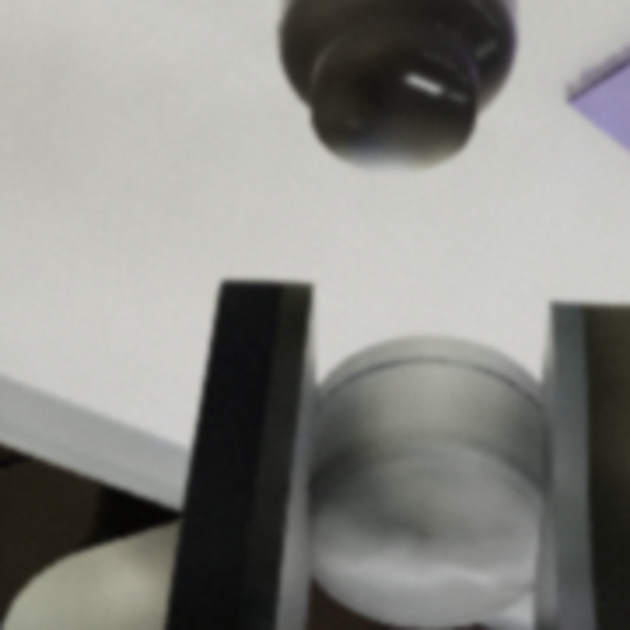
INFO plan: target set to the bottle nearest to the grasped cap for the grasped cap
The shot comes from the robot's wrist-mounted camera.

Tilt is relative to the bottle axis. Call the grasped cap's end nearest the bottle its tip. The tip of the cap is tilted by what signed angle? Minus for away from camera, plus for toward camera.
-16°
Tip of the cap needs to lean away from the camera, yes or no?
No
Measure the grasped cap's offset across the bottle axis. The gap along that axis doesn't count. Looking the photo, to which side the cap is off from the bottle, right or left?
Right
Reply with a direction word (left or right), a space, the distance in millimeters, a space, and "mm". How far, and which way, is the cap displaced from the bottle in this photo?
right 4.6 mm
